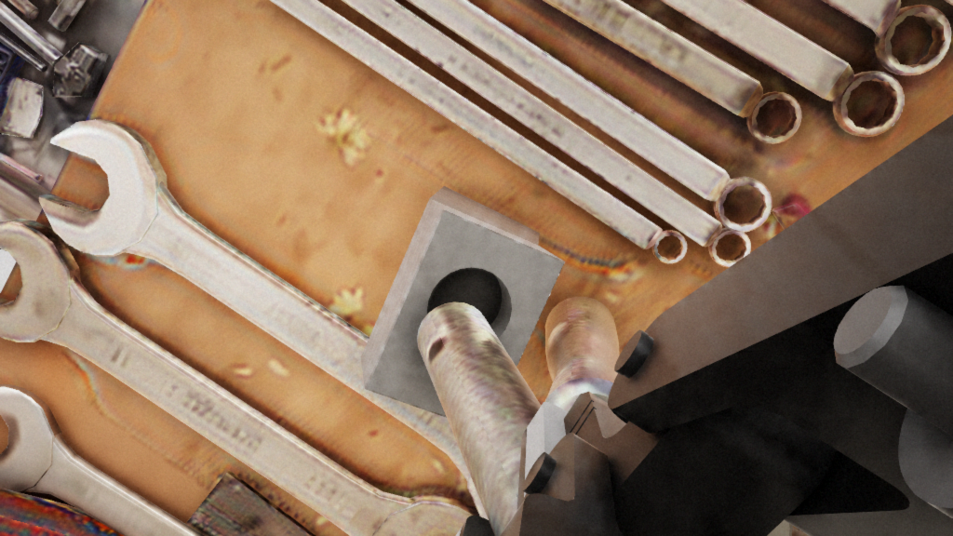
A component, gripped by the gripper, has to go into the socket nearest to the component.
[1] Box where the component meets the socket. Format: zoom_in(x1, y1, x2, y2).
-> zoom_in(280, 220, 540, 480)
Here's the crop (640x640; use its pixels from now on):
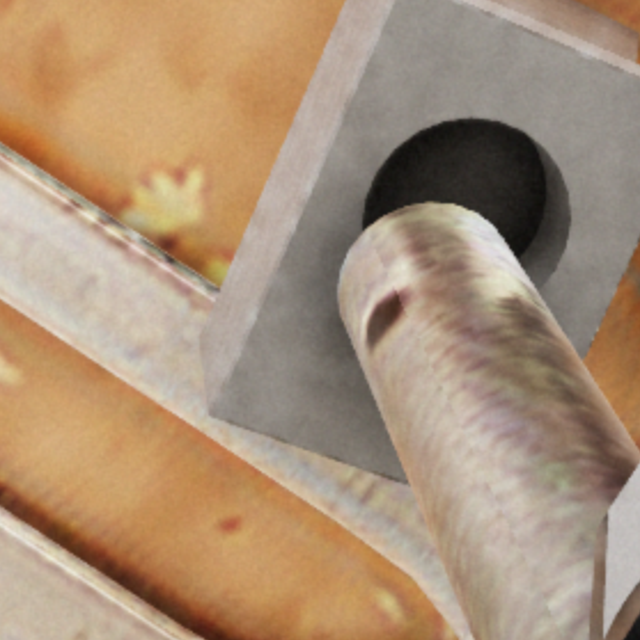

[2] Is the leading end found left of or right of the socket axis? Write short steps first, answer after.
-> Leading end at (427, 287), socket at (467, 221)
Gap along the axis ≈ 5.2 mm
Pushed straight in, it lands at (419, 274)
Its miss has a component of 48.5 px left
Scale that way ≈ 8.84 px/mm
Offset = 48.5 / 8.84 = 5.5 mm
So: left

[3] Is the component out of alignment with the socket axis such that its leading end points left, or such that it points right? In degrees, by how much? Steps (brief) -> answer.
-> Leading end at (427, 287)
50 mm back along its center line: (544, 512)
If it were straight, that would be at (525, 461)
The difference has a component of 19.8 px right
At about 11.84 px/mm, that's 19.8 / 11.84 = 1.7 mm
Its tail end leans asin(1.7 / 50) = 2° that way, so its leading end points left
So: 2° left

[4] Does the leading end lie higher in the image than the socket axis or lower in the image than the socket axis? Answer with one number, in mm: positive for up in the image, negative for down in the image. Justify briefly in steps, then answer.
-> Leading end at (427, 287), socket at (467, 221)
Gap along the axis ≈ 5.2 mm
Pushed straight in, it lands at (419, 274)
Its miss has a component of 49.9 px down in the image
Scale that way ≈ 8.62 px/mm
Offset = 49.9 / 8.62 = 5.8 mm
So: -5.8

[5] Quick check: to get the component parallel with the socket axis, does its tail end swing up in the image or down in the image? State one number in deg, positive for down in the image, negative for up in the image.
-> -6

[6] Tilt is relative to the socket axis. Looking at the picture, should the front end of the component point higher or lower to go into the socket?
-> lower
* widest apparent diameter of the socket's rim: 213 px
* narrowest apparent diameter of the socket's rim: 201 px
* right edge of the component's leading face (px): (515, 281)
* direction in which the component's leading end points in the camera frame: [-0.22, -0.29, 0.93]
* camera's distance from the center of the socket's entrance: 20.2 cm
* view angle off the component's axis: 25°
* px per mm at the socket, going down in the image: 8.6
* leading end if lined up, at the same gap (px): (476, 233)
